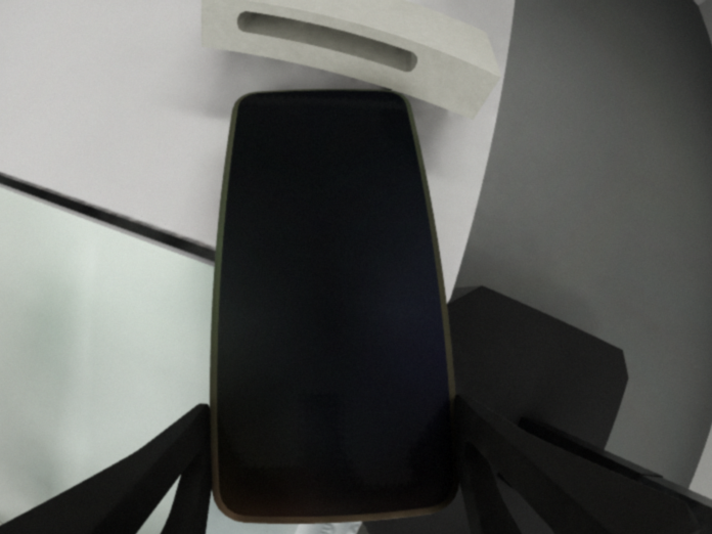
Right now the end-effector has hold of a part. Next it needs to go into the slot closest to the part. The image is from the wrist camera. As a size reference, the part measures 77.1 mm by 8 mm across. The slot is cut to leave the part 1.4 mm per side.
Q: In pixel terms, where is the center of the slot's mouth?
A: (326, 37)
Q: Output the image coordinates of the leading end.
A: (321, 92)
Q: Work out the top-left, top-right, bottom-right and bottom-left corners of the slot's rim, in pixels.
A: (238, 10), (420, 55), (412, 74), (236, 30)
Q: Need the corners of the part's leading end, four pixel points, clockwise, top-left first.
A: (244, 90), (398, 88), (395, 99), (246, 101)
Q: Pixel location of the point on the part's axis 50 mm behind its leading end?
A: (325, 182)
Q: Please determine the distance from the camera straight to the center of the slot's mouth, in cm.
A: 17.1 cm
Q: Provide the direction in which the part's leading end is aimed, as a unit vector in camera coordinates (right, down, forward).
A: [-0.03, -0.96, 0.29]
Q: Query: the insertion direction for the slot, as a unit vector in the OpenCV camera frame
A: [0.18, -0.89, 0.42]
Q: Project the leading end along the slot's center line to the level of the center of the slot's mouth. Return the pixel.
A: (326, 79)
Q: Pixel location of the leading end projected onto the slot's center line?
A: (321, 49)
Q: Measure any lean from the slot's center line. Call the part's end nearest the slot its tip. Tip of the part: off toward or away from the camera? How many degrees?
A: Toward, 4°
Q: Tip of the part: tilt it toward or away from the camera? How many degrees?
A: Away, 4°
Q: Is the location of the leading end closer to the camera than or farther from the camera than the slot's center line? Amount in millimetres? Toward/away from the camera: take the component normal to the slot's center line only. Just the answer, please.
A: Farther, 21.3 mm
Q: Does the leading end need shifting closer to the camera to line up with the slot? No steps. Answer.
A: Yes
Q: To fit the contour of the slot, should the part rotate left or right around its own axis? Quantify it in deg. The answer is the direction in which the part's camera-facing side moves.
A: Right, 10°
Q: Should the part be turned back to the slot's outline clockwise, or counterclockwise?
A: clockwise
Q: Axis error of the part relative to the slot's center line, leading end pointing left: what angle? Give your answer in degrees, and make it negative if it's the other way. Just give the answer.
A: 14
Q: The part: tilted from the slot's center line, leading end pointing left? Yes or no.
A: Yes
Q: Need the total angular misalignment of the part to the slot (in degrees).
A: 15°
